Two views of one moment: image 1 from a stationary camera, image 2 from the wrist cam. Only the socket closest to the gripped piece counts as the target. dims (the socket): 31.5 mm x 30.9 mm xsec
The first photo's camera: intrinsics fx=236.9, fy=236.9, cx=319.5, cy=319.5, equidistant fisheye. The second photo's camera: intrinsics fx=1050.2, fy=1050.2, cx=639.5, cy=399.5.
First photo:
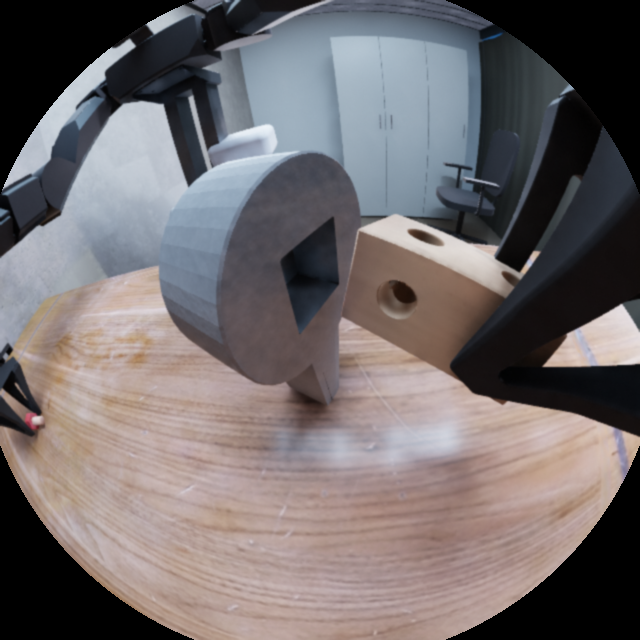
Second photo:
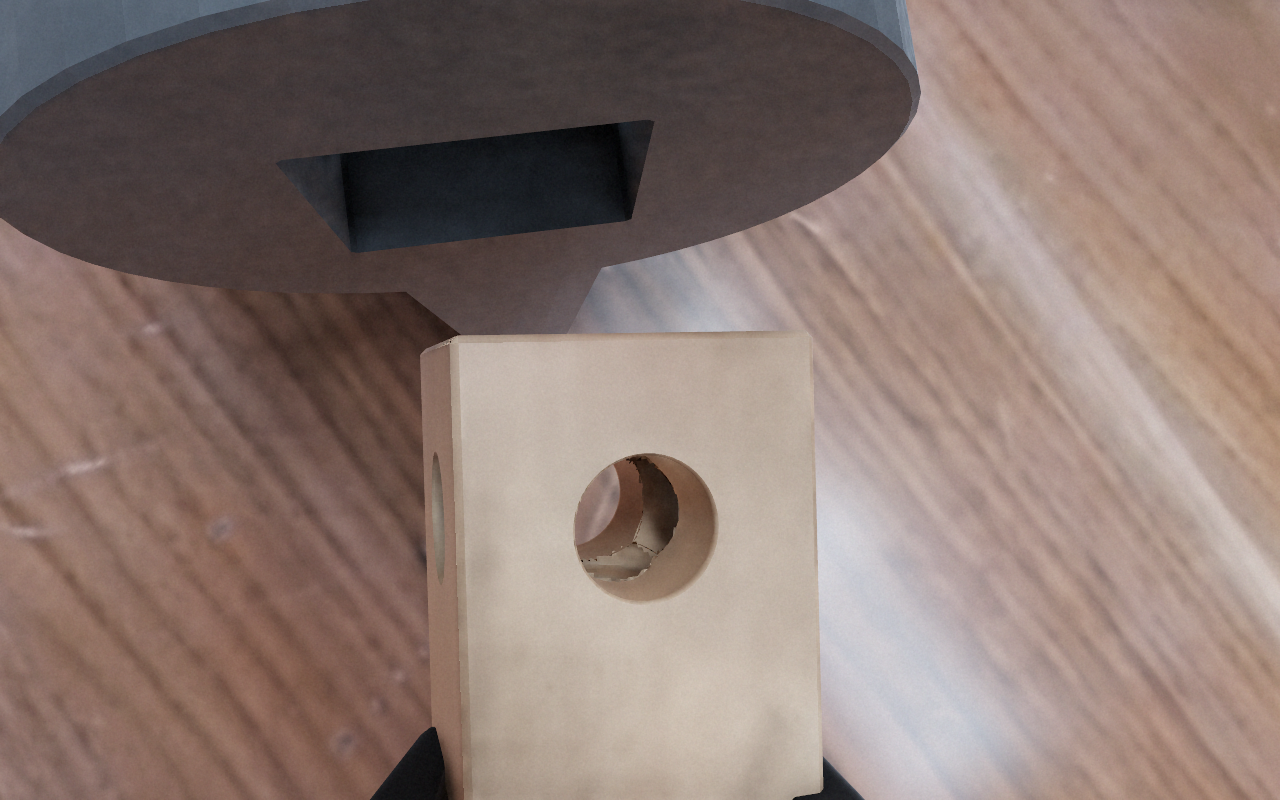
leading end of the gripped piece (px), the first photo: [369, 261]
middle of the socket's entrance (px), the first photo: [316, 274]
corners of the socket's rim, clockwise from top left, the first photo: [279, 260], [333, 215], [339, 284], [299, 335]
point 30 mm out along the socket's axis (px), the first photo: [401, 298]
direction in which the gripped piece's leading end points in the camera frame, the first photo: [-0.81, -0.45, 0.38]
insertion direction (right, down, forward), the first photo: [-0.86, -0.31, 0.41]
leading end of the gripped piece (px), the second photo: [596, 340]
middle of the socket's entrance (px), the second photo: [482, 195]
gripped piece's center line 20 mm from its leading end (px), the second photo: [602, 558]
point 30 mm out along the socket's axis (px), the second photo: [522, 506]
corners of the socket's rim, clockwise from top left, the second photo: [273, 160], [655, 118], [631, 220], [352, 253]
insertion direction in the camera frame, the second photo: [-0.14, -0.99, 0.09]
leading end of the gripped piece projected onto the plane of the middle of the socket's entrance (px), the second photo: [572, 171]
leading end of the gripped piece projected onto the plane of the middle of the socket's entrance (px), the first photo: [327, 251]

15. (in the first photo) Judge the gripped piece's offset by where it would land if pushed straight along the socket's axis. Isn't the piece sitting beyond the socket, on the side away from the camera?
Yes

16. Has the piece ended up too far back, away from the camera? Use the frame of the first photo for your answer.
Yes

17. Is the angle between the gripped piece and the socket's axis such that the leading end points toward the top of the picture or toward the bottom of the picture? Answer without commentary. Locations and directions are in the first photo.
up

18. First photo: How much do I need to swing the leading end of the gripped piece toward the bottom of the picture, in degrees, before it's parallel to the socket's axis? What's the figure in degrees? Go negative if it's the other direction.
9

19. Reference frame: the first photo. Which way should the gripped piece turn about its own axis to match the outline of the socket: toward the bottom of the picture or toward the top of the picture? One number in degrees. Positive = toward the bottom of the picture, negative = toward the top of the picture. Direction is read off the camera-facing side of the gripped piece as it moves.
11

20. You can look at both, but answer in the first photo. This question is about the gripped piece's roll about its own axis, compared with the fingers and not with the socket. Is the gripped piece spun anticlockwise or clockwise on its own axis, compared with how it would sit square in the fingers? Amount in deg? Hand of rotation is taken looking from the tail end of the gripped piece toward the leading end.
13° clockwise

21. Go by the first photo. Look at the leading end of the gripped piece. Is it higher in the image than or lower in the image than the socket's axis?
higher

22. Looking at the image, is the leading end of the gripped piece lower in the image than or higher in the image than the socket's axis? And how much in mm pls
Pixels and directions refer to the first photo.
8.7 mm higher
